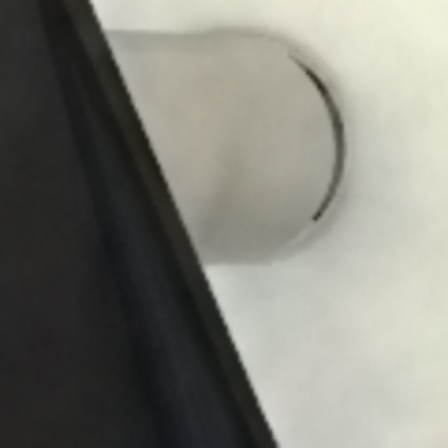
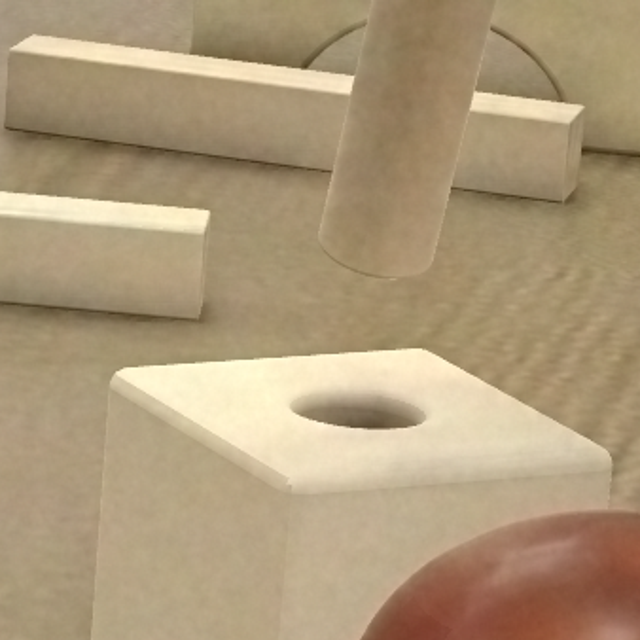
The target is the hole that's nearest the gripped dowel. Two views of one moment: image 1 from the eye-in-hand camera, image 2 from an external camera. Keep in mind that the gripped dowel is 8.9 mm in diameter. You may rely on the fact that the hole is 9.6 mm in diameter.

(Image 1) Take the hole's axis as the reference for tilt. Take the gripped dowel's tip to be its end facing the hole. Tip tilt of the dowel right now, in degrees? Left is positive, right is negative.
-17°
